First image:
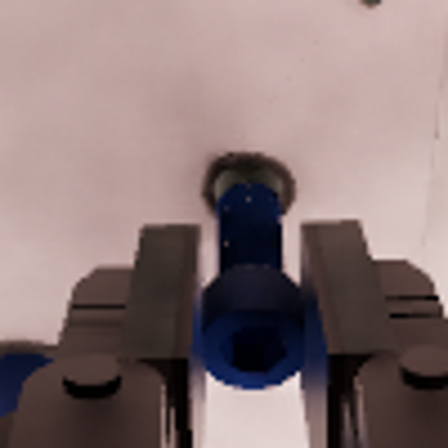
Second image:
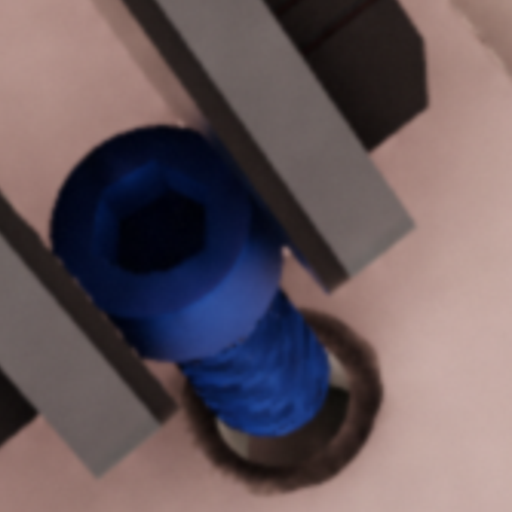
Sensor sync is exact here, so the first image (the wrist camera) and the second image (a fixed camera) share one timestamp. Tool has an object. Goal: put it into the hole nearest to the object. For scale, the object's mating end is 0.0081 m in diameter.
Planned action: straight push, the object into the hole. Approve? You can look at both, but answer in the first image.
No. Tilt the object's back end 2° away from the camera, pivoting on its leading end. Then guide it straight in.
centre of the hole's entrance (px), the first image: (247, 190)
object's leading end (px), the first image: (248, 205)
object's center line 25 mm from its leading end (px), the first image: (253, 333)
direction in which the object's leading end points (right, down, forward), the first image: [-0.01, -0.51, 0.86]
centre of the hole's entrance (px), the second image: (281, 400)
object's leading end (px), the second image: (267, 378)
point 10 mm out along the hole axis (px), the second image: (247, 349)
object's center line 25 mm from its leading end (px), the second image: (162, 238)
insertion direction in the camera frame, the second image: [0.22, 0.31, 0.92]
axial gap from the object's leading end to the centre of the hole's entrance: 3.5 mm
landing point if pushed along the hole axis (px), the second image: (279, 396)
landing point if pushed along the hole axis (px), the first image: (247, 188)
